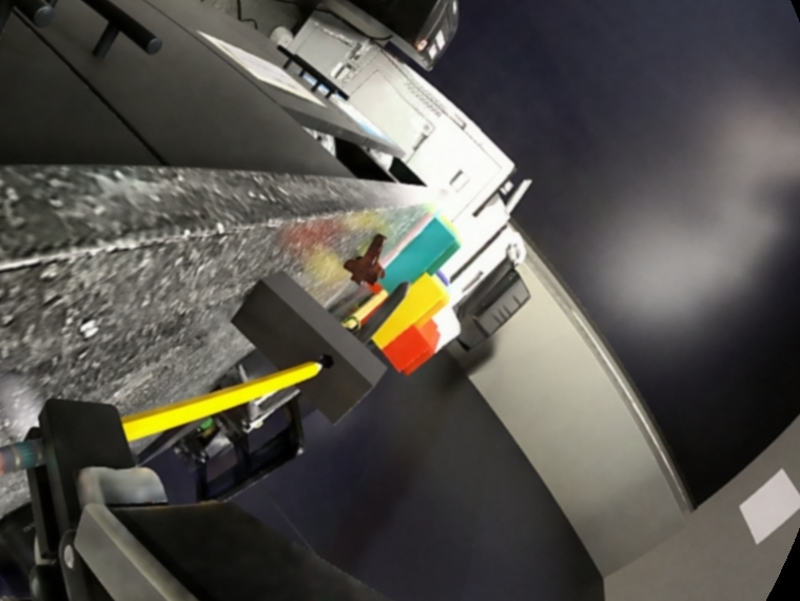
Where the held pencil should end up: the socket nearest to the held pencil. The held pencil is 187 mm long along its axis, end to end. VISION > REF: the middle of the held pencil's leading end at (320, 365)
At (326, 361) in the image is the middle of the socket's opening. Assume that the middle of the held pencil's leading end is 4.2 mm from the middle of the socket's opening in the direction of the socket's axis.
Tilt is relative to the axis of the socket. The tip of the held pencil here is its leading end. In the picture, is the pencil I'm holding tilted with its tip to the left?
No

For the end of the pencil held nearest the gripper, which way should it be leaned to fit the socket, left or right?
right

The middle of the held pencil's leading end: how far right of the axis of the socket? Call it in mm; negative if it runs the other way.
-1.8

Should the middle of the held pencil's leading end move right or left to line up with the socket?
right

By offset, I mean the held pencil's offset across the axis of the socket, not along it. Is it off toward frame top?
No

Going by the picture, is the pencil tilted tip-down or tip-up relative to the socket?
tip-down

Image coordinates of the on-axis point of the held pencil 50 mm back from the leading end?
(274, 382)

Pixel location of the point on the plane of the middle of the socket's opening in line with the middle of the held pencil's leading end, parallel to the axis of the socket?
(323, 363)

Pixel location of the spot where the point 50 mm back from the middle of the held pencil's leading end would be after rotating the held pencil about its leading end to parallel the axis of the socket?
(279, 401)
